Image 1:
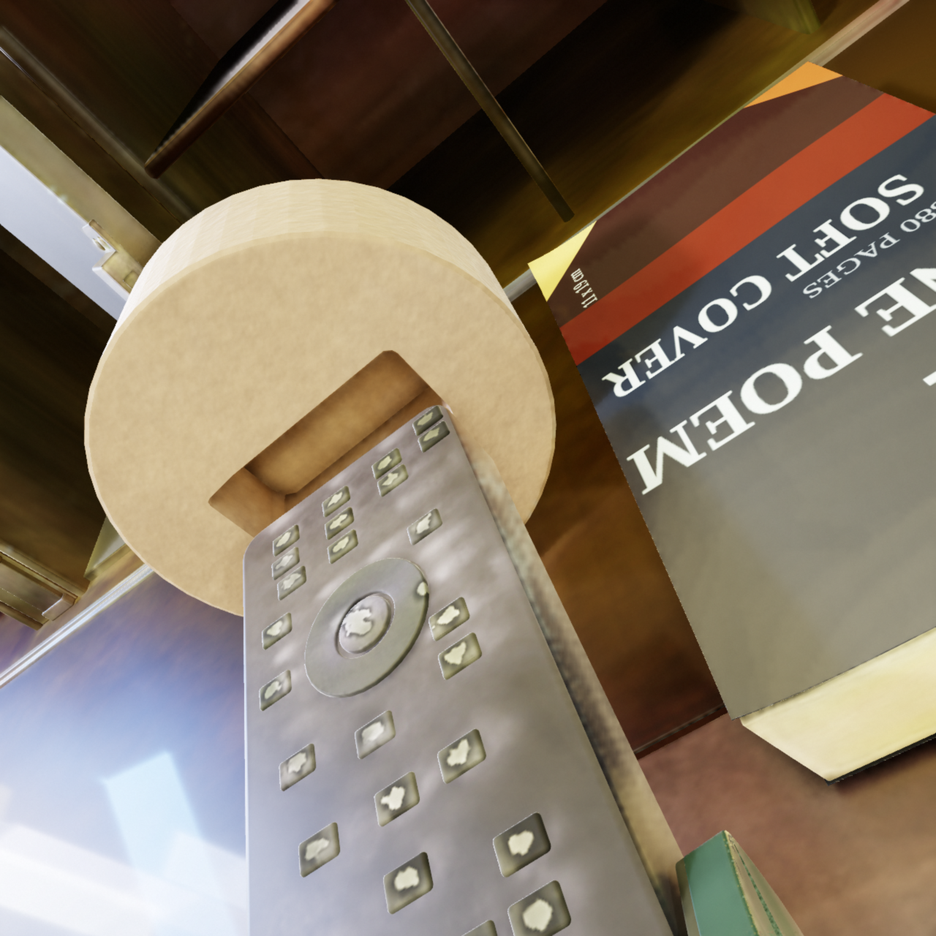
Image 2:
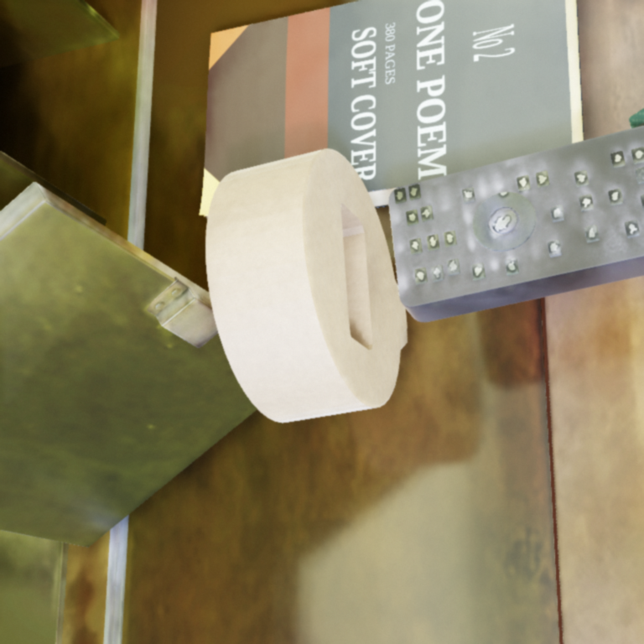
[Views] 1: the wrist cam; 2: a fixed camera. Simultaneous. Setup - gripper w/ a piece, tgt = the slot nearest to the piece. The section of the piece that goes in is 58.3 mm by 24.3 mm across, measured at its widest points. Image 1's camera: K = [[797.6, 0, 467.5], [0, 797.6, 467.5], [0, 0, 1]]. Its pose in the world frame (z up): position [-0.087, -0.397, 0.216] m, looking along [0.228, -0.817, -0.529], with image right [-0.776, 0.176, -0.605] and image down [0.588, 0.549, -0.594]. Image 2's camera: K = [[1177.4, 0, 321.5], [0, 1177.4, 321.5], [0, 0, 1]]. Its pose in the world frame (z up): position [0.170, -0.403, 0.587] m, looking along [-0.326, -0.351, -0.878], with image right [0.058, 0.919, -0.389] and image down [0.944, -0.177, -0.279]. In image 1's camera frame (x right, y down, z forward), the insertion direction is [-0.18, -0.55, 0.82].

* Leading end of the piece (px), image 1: [368, 499]
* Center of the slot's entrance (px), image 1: [333, 460]
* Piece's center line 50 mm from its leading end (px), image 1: [405, 658]
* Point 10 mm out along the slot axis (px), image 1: [335, 483]
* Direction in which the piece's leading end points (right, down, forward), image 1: [-0.23, -0.55, 0.80]
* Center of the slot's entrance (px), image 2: [357, 277]
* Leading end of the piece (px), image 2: [400, 258]
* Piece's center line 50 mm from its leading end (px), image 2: [512, 232]
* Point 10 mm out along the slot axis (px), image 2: [378, 273]
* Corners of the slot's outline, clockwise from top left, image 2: [340, 201], [363, 224], [373, 353], [349, 336]
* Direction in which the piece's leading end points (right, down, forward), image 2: [-0.93, 0.21, 0.30]
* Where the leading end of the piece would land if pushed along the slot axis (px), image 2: [359, 266]
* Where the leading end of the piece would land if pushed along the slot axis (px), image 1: [363, 454]
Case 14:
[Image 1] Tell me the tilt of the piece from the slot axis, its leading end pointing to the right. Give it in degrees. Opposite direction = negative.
-3.4
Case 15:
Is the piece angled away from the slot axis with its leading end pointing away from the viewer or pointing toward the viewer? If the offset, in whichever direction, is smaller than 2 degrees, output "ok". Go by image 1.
ok
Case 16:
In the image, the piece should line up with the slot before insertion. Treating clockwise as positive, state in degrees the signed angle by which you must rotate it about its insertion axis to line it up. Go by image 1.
-3.1°
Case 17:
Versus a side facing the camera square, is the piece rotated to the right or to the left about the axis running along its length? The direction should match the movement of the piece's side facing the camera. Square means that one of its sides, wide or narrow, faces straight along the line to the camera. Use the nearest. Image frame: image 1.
Left
